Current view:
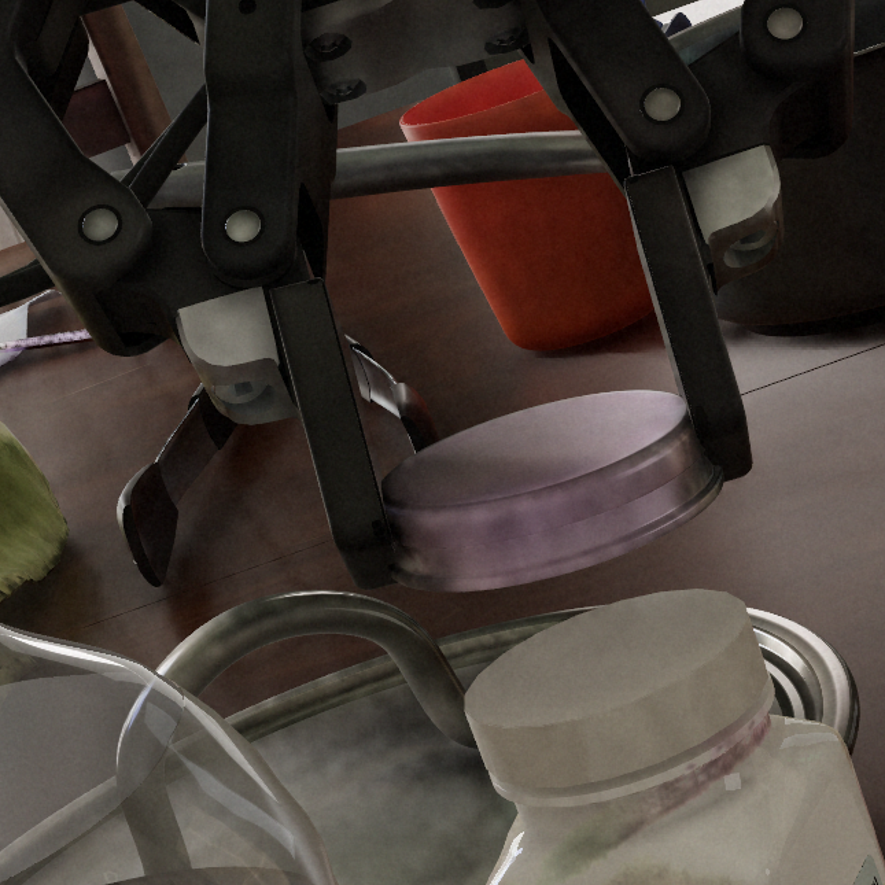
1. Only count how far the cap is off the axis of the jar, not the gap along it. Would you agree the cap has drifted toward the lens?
No
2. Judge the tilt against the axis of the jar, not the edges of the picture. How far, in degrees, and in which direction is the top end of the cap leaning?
3° to the right
